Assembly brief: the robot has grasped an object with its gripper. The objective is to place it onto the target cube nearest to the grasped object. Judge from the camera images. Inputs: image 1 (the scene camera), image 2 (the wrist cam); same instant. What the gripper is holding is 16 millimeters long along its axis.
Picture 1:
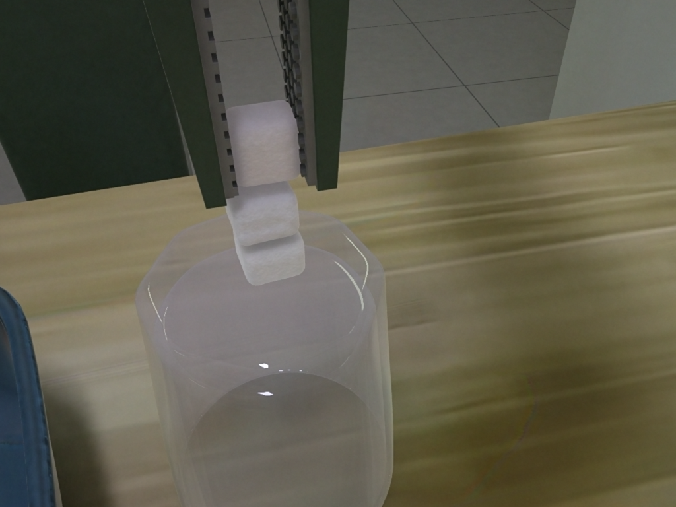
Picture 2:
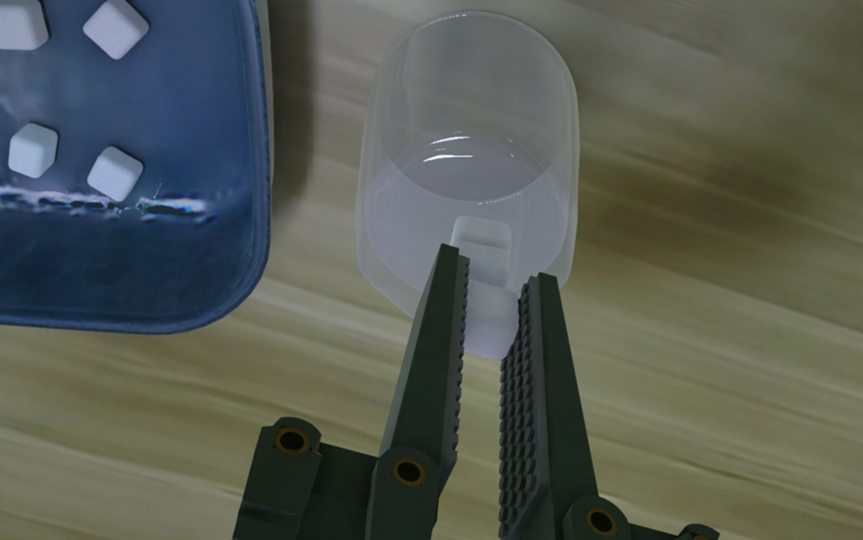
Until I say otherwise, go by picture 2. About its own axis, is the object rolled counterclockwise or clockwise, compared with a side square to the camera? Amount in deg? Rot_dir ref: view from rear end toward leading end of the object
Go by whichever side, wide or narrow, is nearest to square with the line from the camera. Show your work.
Across its leading end, its midline runs from (454, 291) to (511, 307)
Square to the camera, that would run from (453, 298) to (513, 300)
So it's rolled about 17° clockwise
Answer: Clockwise, 17 degrees

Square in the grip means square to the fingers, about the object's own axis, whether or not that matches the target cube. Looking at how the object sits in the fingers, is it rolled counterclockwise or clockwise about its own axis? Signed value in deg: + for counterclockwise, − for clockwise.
1

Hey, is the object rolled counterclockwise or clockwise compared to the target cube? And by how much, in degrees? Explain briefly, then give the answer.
Across its leading end, its midline runs from (454, 291) to (511, 307)
Matched to the target cube, that would run from (453, 293) to (512, 305)
So it's rolled about 5° clockwise
Answer: Clockwise, 5 degrees

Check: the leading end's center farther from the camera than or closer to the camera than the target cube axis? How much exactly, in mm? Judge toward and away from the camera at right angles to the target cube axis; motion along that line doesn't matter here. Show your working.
Picture 2: leading end at (483, 299), target cube at (474, 292)
Picture 1: leading end at (266, 172), target cube at (258, 184)
Let g be the gap along the axis, d the offset away from picture 2's camera, and s the offset to the right in picture 2
s ≈ 2.4 mm
In picture 2 it looks 1.6 mm out along the axis: 0.59 g + 0.81 d - 0.01 s = 1.6
In picture 1 it looks 2.7 mm out along the axis: 0.82 g - 0.53 d + 0.21 s = 2.7
Solving: g = 2.7 mm, d = 0.0 mm
Answer: 0.0 mm
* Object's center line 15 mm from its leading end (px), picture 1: (259, 117)
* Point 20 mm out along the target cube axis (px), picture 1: (249, 110)
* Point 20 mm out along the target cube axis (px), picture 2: (472, 341)
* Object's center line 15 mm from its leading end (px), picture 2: (481, 336)
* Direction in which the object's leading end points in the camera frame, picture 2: [0.07, -0.57, 0.82]
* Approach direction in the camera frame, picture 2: [0.07, -0.56, 0.82]
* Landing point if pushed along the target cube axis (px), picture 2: (483, 293)
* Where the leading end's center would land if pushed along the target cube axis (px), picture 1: (267, 181)

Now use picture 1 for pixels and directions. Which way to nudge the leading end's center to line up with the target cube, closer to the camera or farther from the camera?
Closer
